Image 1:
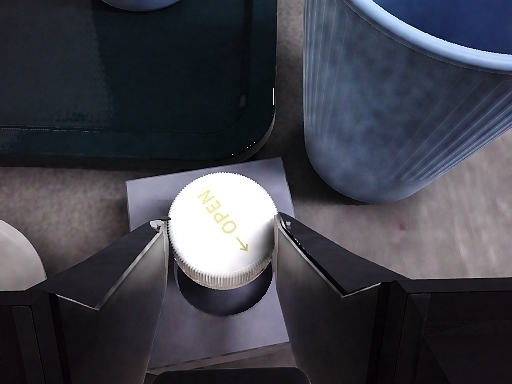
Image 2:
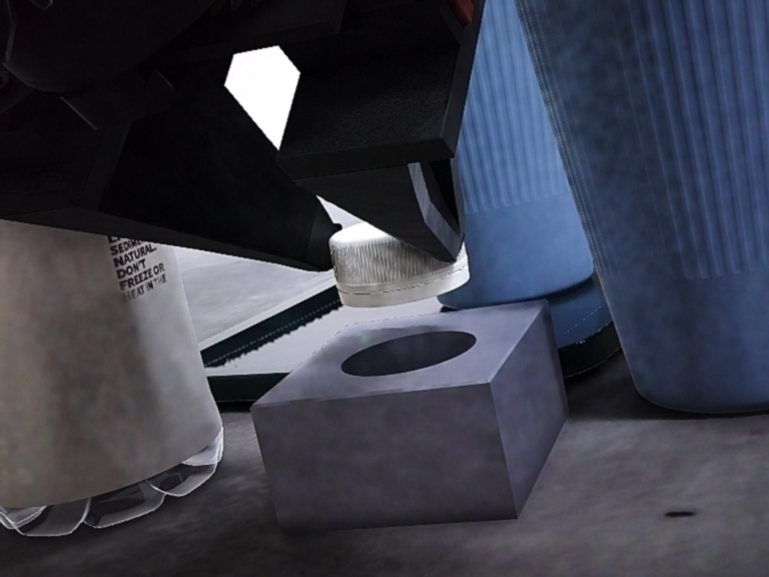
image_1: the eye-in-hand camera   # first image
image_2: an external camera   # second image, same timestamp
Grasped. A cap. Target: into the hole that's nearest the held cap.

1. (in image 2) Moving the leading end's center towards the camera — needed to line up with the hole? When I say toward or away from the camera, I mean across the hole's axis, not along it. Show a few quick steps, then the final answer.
Image 2: leading end at (405, 289), hole at (408, 352)
Image 1: leading end at (223, 238), hole at (224, 264)
Let g be the gap along the axis, d the offset away from image 2's camera, and s the offset to the right in image 2
s ≈ 2.4 mm
In image 2 it looks 14.3 mm out along the axis: 0.97 g + 0.25 d = 14.3
In image 1 it looks 7.4 mm out along the axis: 0.24 g + 0.89 d + 0.38 s = 7.4
Solving: g = 13.8 mm, d = 3.6 mm
=> Yes
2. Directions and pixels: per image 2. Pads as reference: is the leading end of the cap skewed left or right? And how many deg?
0°
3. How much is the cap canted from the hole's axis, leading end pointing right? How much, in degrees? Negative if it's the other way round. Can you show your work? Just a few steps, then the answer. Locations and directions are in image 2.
Leading end at (405, 289)
10 mm back along its center line: (396, 246)
If it were straight, that would be at (396, 246)
The difference has a component of 0.8 px right
At about 4.41 px/mm, that's 0.8 / 4.41 = 0.2 mm
Its upper end leans asin(0.2 / 10) = 1° that way, so its leading end points left
=> -1
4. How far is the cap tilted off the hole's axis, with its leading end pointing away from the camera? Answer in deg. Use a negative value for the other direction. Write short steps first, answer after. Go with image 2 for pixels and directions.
If it were straight, the cap would be seen about 78° from end-on
It's seen about 78° from end-on
Its upper end leans 78 - 78 = 0°
=> 0
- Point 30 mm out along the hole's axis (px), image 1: (220, 236)
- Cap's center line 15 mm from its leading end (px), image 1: (223, 222)
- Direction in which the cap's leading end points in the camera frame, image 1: [-0.05, 0.38, 0.92]
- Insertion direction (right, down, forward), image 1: [-0.03, 0.38, 0.92]
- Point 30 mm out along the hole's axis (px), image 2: (380, 225)
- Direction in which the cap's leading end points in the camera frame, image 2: [0.19, 0.96, 0.21]
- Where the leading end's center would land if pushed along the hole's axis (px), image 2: (417, 346)
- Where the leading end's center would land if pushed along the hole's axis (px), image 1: (225, 251)
